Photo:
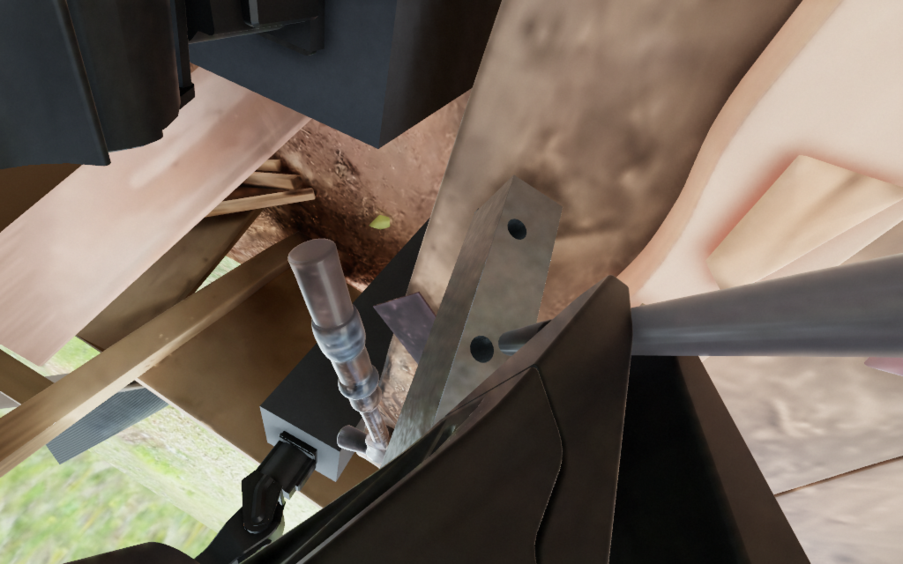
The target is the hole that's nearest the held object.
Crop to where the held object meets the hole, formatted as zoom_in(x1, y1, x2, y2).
zoom_in(470, 300, 590, 420)
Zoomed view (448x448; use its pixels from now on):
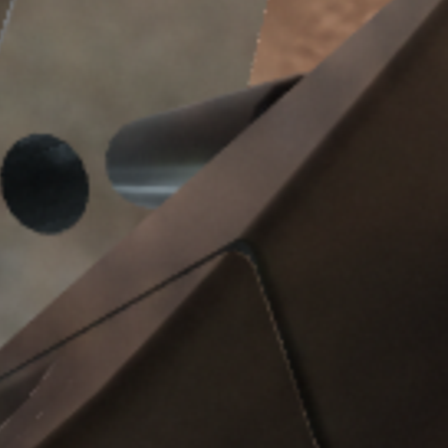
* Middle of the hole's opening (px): [45, 183]
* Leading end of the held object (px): [144, 163]
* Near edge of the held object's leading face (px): [103, 175]
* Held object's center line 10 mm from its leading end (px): [175, 160]
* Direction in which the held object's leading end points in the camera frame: [-0.12, 0.18, 0.98]
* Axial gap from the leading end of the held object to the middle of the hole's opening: 13.1 mm
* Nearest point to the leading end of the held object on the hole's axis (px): [114, 160]
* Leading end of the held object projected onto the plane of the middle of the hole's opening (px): [74, 185]
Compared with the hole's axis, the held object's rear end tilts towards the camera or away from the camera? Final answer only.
Towards
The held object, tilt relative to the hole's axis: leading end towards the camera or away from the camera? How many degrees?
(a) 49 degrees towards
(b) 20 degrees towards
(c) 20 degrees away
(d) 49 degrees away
c
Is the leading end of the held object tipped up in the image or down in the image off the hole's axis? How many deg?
3 degrees up
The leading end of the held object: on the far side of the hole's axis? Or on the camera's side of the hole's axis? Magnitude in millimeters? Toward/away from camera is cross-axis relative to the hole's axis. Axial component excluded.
3.2 mm to the far side
